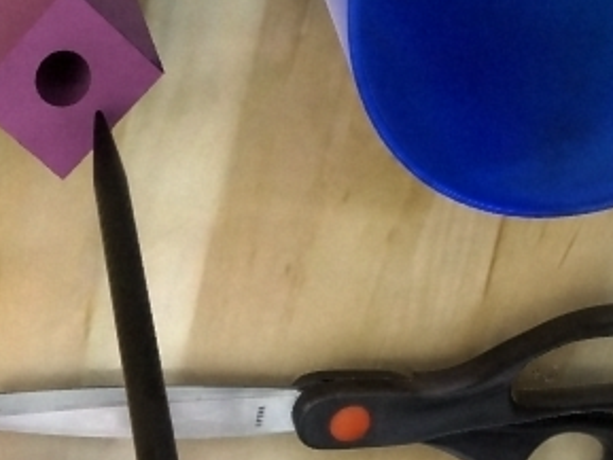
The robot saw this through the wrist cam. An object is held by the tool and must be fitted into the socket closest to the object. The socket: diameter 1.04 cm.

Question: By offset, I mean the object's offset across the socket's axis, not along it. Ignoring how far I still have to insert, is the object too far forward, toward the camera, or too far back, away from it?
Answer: It's too far back.
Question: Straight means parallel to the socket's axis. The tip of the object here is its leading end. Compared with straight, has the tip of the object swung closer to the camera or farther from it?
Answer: closer
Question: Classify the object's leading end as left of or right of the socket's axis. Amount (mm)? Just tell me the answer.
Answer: right, 4.9 mm
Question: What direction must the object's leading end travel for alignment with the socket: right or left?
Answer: left
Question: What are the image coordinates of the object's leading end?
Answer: (98, 113)
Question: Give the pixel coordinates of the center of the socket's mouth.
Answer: (63, 79)
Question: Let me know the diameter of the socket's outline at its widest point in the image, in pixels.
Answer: 58 px
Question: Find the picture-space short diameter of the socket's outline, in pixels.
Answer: 55 px
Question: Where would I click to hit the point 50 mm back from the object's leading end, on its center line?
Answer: (128, 290)
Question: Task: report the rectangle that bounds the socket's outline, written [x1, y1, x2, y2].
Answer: [35, 50, 91, 106]
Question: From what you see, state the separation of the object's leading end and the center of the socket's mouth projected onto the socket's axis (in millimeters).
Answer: 0.5 mm
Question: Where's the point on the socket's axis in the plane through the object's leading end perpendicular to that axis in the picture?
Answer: (63, 80)
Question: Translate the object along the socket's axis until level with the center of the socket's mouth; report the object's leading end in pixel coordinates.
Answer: (98, 112)
